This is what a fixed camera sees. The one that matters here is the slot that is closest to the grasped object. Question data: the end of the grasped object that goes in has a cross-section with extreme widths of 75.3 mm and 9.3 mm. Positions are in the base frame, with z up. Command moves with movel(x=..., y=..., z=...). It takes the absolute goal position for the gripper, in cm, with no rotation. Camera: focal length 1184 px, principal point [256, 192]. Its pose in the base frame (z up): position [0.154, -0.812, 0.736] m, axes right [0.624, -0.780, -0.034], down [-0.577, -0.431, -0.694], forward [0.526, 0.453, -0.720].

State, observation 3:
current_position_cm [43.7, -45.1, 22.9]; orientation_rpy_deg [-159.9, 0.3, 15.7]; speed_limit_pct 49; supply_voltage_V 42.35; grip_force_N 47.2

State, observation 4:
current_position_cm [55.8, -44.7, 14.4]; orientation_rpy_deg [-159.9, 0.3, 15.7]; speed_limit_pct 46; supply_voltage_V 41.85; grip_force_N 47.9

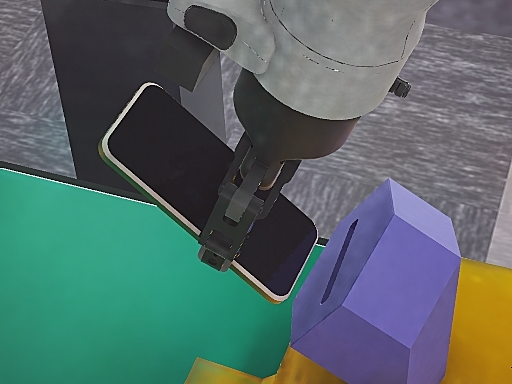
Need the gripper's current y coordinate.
-44.7 cm
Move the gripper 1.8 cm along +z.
movel(x=55.8, y=-44.7, z=16.2)
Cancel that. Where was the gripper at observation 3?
[43.7, -45.1, 22.9]
